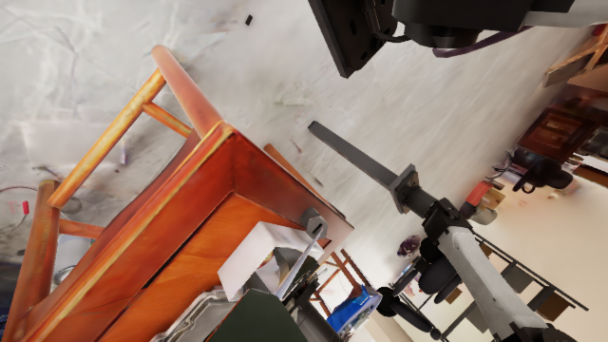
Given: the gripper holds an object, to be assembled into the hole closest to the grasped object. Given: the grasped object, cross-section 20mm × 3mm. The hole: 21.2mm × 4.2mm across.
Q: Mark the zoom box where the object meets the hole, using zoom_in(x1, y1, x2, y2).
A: zoom_in(290, 180, 390, 280)
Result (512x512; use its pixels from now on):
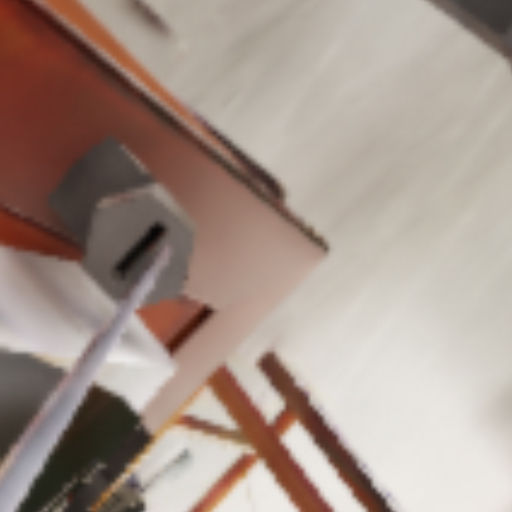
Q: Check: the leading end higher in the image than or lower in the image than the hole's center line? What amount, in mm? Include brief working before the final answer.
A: Leading end at (147, 274), hole at (137, 252)
Gap along the axis ≈ 1.9 mm
Pushed straight in, it lands at (147, 273)
Its miss has a component of 20.6 px toward the bottom of the picture
Scale that way ≈ 3.52 px/mm
Offset = 20.6 / 3.52 = 5.9 mm
Final answer: Lower, 5.9 mm
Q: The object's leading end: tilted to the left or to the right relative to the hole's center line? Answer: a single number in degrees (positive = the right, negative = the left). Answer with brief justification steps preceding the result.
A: Leading end at (147, 274)
50 mm back along its center line: (129, 301)
If it were straight, that would be at (138, 309)
The difference has a component of 9.5 px to the left
At about 4.08 px/mm, that's 9.5 / 4.08 = 2.3 mm
Its rear end leans asin(2.3 / 50) = 3° that way, so its leading end points to the right
Final answer: +3
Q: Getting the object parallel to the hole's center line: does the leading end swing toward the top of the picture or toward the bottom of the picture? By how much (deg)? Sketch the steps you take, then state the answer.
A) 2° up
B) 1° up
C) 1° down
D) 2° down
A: Leading end at (147, 274)
50 mm back along its center line: (129, 301)
If it were straight, that would be at (138, 309)
The difference has a component of 7.4 px toward the top of the picture
At about 4.19 px/mm, that's 7.4 / 4.19 = 1.8 mm
Its rear end leans asin(1.8 / 50) = 2° that way, so its leading end points toward the bottom of the picture
Final answer: A
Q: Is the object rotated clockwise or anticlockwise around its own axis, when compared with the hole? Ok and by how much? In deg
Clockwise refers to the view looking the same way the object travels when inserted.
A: Anticlockwise, 5°
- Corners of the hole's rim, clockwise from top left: (157, 221), (168, 231), (117, 284), (107, 274)
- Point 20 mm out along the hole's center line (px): (134, 263)
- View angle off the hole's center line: 9°
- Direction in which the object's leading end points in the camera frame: [0.15, 0.14, 0.98]
